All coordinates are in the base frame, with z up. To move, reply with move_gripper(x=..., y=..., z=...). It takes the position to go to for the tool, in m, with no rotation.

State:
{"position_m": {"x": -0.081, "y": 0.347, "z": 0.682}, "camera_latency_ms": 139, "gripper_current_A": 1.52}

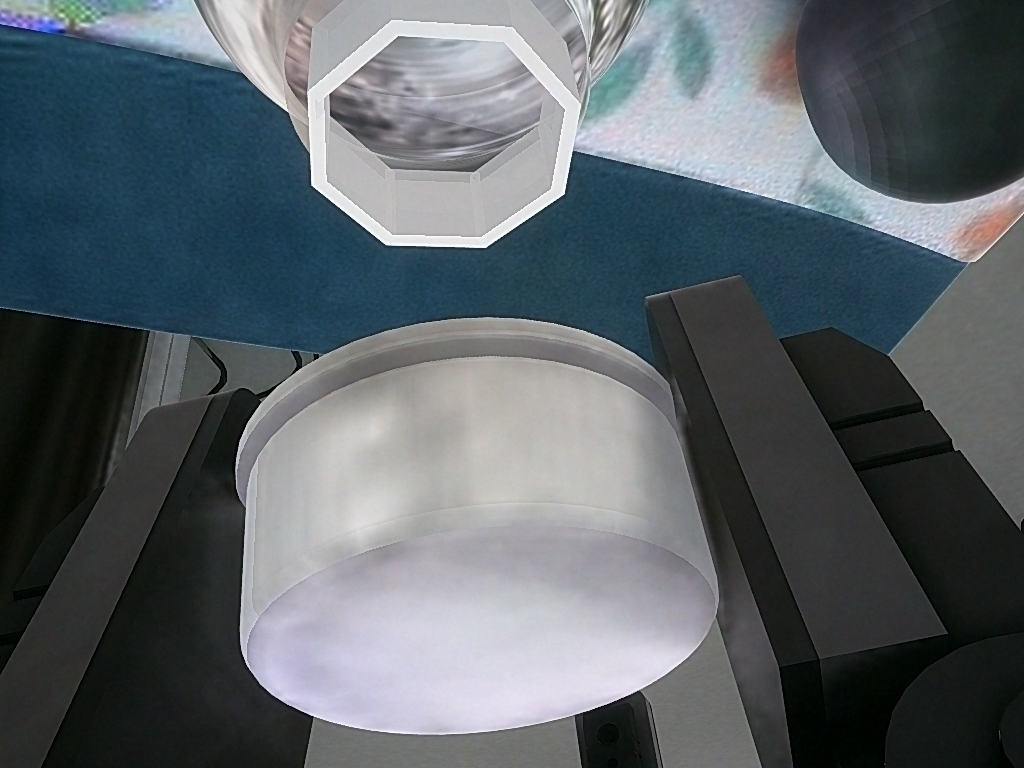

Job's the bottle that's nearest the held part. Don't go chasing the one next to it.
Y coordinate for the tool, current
0.347 m
